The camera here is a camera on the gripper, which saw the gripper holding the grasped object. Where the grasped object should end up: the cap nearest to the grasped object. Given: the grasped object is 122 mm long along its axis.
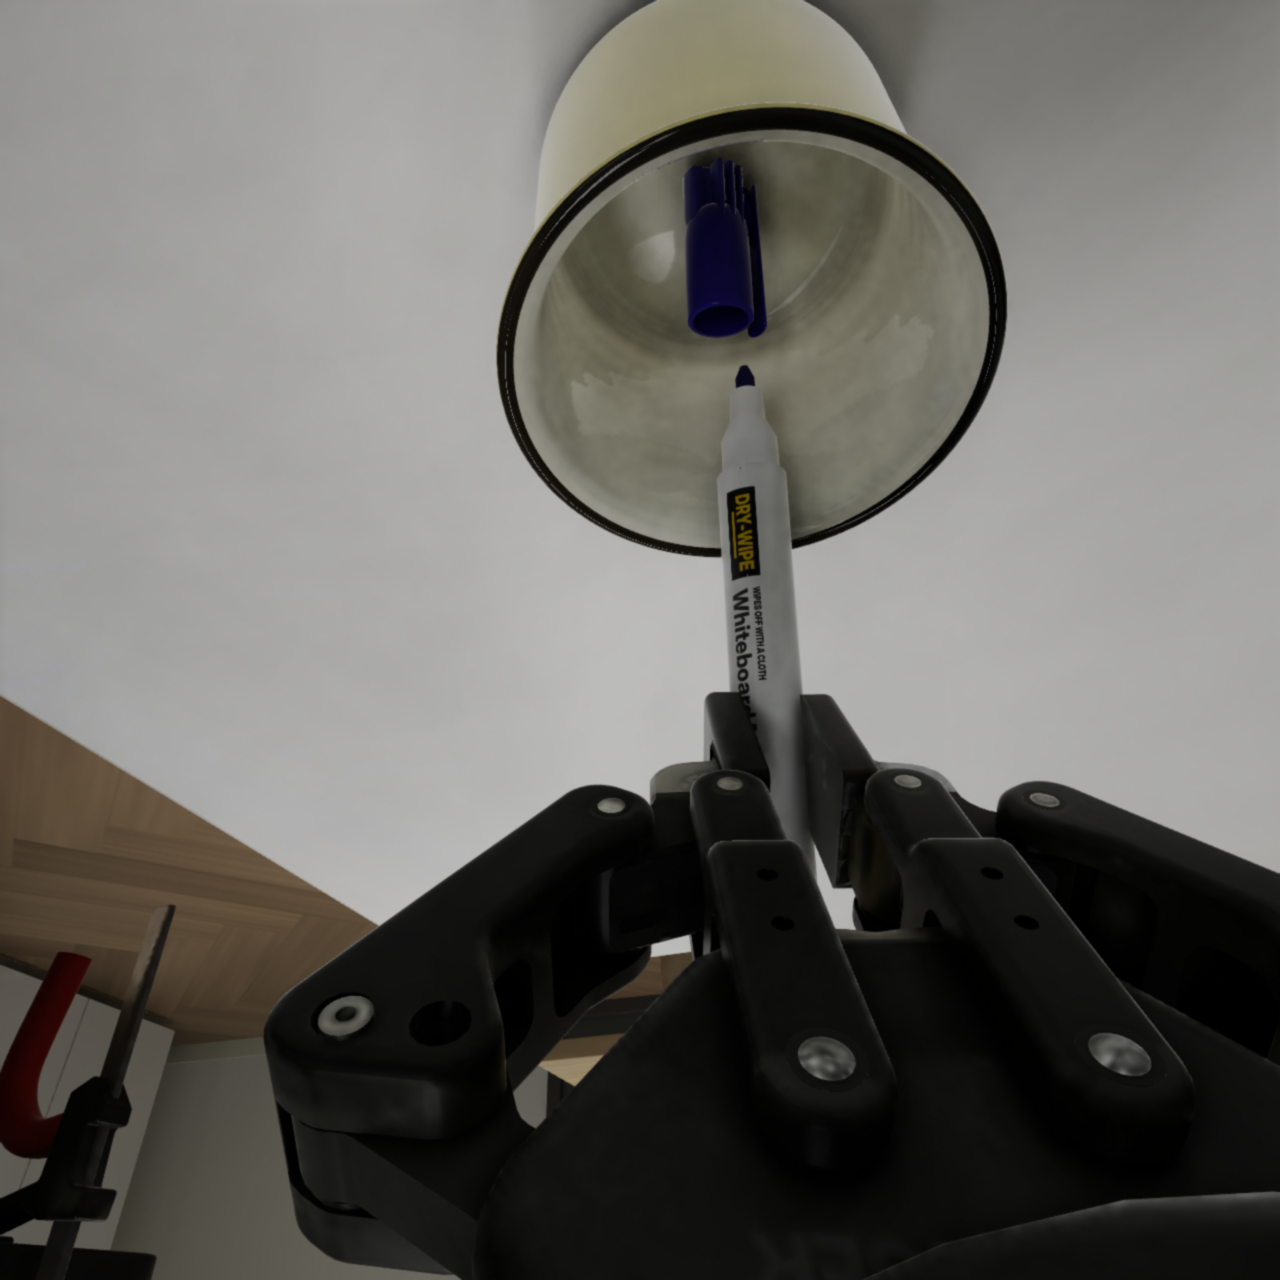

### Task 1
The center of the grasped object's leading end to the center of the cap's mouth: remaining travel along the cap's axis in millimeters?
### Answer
13.1 mm

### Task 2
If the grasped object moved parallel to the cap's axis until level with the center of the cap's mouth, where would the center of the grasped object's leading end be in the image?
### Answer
(740, 313)

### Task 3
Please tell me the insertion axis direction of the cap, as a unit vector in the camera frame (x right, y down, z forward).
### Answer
[-0.03, -0.99, 0.17]

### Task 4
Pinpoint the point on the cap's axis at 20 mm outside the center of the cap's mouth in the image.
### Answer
(724, 400)

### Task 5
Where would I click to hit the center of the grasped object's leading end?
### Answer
(743, 365)

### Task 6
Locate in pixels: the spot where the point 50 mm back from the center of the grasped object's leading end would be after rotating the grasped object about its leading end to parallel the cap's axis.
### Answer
(755, 577)

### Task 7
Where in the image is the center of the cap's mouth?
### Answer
(720, 320)

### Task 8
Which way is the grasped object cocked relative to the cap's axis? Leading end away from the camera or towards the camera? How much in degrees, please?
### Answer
Away, 7 degrees

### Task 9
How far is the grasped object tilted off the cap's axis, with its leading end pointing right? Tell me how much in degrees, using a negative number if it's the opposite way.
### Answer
0

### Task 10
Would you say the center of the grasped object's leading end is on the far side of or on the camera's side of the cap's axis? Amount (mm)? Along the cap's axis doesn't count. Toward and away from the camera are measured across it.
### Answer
Camera's side, 2.5 mm

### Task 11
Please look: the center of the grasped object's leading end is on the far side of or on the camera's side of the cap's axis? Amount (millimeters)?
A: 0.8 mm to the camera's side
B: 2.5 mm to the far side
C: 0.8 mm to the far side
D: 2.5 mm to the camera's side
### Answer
D
